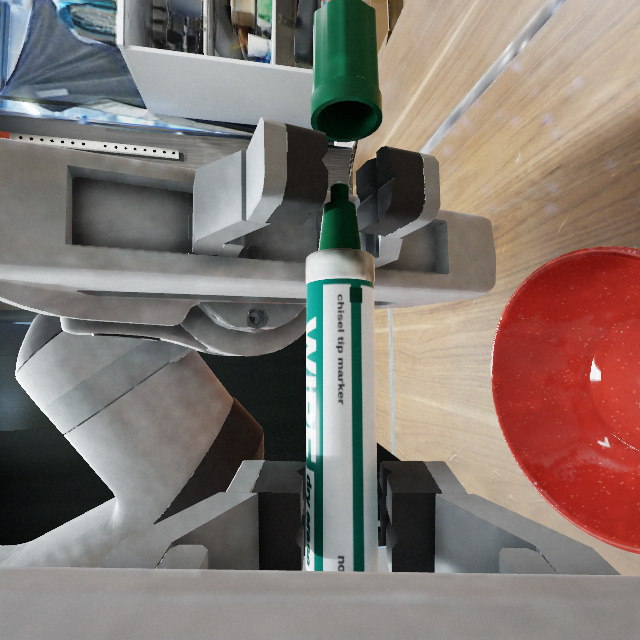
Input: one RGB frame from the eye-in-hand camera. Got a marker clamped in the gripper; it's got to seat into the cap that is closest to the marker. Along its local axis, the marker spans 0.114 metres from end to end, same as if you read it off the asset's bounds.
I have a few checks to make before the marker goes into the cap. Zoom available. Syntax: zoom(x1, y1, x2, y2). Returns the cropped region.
zoom(230, 40, 510, 320)
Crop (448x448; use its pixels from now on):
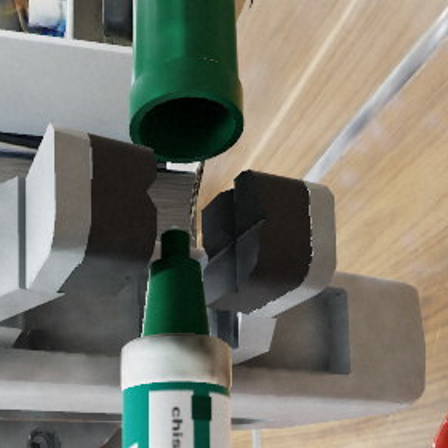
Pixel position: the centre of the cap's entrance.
[186, 130]
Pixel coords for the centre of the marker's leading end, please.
[175, 224]
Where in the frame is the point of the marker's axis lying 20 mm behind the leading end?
[175, 348]
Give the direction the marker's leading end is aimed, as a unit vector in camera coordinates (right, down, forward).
[0.00, -0.99, 0.10]
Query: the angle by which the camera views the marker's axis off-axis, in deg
63
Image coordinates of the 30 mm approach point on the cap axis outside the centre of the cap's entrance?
[190, 319]
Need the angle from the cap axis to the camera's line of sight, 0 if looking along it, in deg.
56
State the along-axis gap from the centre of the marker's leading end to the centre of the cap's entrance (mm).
13.4
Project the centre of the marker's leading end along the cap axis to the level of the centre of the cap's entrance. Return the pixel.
[173, 143]
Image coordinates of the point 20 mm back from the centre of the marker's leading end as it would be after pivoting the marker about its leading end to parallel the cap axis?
[177, 348]
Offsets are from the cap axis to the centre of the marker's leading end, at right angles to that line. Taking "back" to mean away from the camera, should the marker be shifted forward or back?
forward
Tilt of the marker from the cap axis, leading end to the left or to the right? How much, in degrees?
1 degree right
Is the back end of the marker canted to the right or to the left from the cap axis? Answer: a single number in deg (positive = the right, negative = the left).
-1
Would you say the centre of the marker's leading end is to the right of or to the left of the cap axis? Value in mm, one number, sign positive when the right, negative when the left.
-2.0
